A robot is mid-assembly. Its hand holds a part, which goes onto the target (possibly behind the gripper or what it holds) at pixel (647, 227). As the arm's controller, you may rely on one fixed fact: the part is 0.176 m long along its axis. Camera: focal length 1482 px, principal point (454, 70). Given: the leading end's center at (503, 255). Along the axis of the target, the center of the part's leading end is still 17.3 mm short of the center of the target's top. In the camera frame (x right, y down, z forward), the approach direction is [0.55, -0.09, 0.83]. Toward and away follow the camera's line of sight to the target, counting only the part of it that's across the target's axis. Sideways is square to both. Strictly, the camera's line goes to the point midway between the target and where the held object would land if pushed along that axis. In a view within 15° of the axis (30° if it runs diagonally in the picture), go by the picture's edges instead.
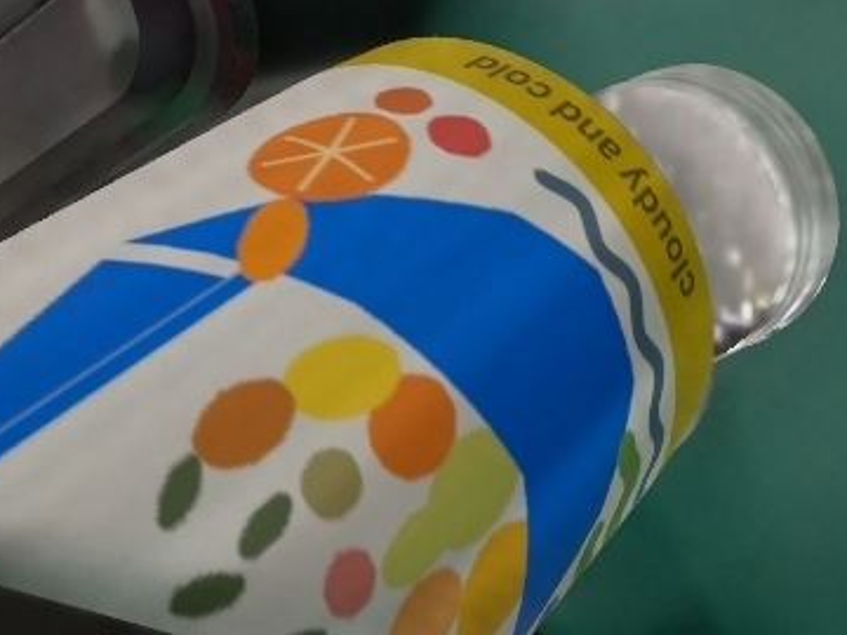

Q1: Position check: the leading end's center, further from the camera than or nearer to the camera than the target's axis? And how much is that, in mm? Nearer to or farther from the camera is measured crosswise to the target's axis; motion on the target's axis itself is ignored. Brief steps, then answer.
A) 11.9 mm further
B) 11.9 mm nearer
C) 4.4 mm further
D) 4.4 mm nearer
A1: Leading end at (503, 255), target at (647, 227)
Gap along the axis ≈ 17.3 mm
Pushed straight on, it lands at (568, 231)
Its miss has a component of 75.2 px further from the camera
Scale that way ≈ 6.32 px/mm
Offset = 75.2 / 6.32 = 11.9 mm
So: A
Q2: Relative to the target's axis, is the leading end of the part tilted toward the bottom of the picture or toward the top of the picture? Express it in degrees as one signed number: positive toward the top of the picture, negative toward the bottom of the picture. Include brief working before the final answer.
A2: Leading end at (503, 255)
50 mm back along its center line: (247, 469)
If it were straight, that would be at (245, 351)
The difference has a component of 111.8 px toward the bottom of the picture
At about 9.81 px/mm, that's 111.8 / 9.81 = 11.4 mm
Its tail end leans asin(11.4 / 50) = 13° that way, so its leading end points toward the top of the picture
So: 13
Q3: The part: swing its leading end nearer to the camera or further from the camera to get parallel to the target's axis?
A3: further
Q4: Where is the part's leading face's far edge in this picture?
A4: (356, 306)
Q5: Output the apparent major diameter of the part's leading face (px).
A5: 467 px
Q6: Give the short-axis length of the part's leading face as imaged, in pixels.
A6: 331 px
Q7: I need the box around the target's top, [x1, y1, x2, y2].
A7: [525, 84, 785, 368]
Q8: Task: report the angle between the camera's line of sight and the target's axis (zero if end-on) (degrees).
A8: 29 degrees
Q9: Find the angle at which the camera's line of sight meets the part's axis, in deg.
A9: 44 degrees
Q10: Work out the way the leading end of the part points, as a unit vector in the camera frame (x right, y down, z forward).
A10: [0.56, -0.35, 0.75]
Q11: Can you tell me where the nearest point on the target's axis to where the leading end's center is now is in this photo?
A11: (586, 252)
